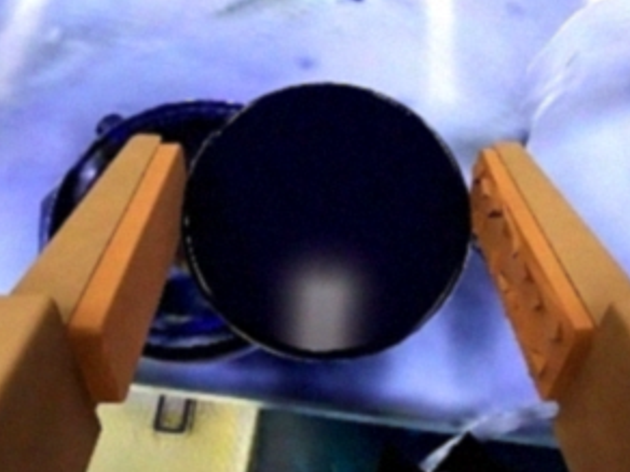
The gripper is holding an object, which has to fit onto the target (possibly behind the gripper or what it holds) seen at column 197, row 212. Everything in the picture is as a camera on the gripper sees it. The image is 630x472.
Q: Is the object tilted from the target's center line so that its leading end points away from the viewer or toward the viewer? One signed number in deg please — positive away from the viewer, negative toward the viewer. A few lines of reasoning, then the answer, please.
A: If it were straight, the object would be seen about 25° from end-on
It's seen about 19° from end-on
Its rear end leans 25 - 19 = 6° toward the viewer, so its leading end points away from the viewer
So: +6
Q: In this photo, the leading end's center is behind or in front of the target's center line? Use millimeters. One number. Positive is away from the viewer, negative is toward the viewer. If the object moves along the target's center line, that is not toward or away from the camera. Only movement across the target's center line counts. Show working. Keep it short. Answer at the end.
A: Leading end at (327, 211), target at (197, 212)
Gap along the axis ≈ 9.6 mm
Pushed straight on, it lands at (323, 234)
Its miss has a component of 34.9 px toward the viewer
Scale that way ≈ 5.31 px/mm
Offset = 34.9 / 5.31 = 6.6 mm
So: -6.6
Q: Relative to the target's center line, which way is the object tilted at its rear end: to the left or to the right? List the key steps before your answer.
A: Leading end at (327, 211)
10 mm back along its center line: (329, 188)
If it were straight, that would be at (332, 181)
The difference has a component of 3.8 px to the left
At about 7.12 px/mm, that's 3.8 / 7.12 = 0.5 mm
Its rear end leans asin(0.5 / 10) = 3° that way, so its leading end points to the right
So: left
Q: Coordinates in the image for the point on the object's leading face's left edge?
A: (182, 228)
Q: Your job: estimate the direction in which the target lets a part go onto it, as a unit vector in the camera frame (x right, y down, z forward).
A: [-0.08, 0.49, 0.87]
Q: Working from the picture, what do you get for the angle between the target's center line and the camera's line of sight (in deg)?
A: 26 degrees
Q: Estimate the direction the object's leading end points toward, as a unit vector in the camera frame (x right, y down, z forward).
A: [-0.05, 0.38, 0.92]
